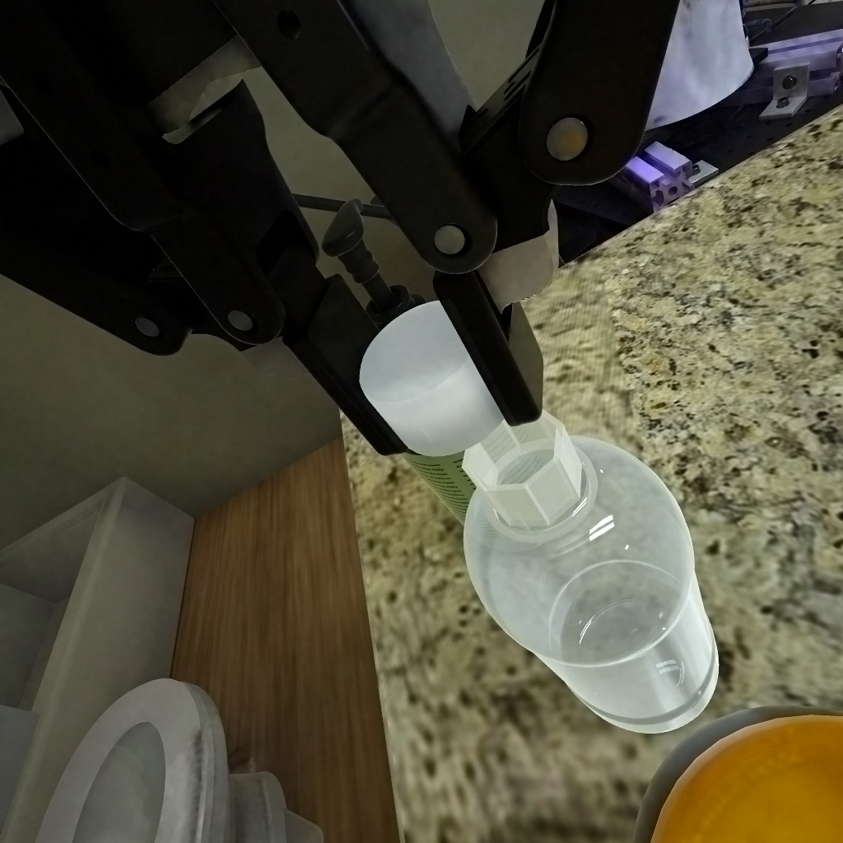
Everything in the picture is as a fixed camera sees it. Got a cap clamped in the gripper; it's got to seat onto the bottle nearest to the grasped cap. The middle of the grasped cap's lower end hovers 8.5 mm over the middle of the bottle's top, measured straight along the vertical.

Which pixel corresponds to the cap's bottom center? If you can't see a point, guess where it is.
(454, 403)
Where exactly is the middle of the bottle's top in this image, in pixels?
(511, 446)
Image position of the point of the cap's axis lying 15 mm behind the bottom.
(423, 358)
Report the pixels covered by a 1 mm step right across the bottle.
4.6
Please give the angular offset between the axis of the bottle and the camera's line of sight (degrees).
41°
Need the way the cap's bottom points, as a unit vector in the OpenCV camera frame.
[0.47, 0.59, 0.66]
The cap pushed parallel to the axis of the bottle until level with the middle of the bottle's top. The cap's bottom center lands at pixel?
(469, 425)
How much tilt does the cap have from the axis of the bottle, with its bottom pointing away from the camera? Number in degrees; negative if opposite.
0
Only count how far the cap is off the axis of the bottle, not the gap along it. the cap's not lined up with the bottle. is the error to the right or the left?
to the left
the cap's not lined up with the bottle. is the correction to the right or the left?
to the right
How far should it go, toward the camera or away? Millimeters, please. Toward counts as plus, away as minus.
+12.3 mm
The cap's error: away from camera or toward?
Away from the camera.
